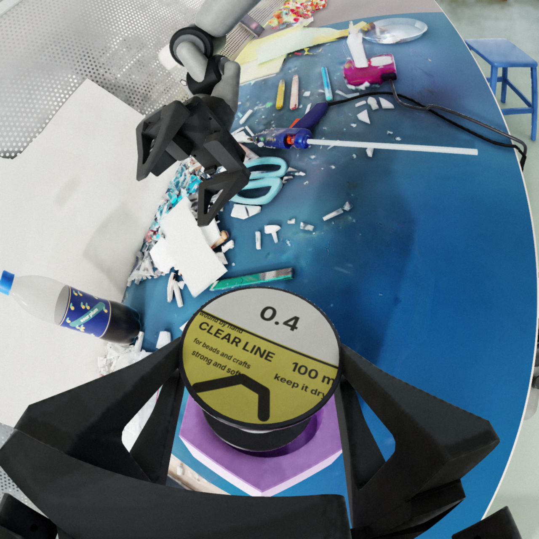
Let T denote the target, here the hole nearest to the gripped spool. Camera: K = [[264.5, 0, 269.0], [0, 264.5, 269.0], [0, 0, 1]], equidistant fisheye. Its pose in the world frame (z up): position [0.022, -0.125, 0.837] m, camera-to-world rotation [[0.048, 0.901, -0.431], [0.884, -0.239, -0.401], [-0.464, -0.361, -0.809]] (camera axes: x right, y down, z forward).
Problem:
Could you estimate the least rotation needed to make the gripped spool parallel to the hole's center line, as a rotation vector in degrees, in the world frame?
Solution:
[0, -8, 5]
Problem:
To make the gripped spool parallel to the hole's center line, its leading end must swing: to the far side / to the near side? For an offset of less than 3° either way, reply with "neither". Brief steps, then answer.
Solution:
Leading end at (257, 397)
50 mm back along its center line: (260, 361)
If it were straight, that would be at (258, 346)
The difference has a component of 14.2 px to the near side
At about 1.71 px/mm, that's 14.2 / 1.71 = 8.3 mm
Its rear end leans asin(8.3 / 50) = 10° that way, so its leading end points to the far side
=> Near side
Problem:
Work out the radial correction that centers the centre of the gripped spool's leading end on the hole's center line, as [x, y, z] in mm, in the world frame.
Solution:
[0.4, 4.6, -2.6]
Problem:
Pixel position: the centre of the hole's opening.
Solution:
(266, 403)
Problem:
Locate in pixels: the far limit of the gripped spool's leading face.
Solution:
(260, 349)
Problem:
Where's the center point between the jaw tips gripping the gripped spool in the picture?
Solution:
(260, 352)
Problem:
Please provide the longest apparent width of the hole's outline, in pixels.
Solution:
116
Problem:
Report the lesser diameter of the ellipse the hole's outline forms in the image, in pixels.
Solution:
99
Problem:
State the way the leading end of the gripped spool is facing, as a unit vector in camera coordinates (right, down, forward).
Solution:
[-0.06, 0.73, 0.68]
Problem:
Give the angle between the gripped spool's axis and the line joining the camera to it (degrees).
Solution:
19
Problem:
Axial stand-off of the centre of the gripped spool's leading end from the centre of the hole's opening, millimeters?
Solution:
7.5 mm
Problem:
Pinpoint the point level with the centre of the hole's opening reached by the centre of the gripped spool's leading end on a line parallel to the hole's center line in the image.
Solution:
(257, 402)
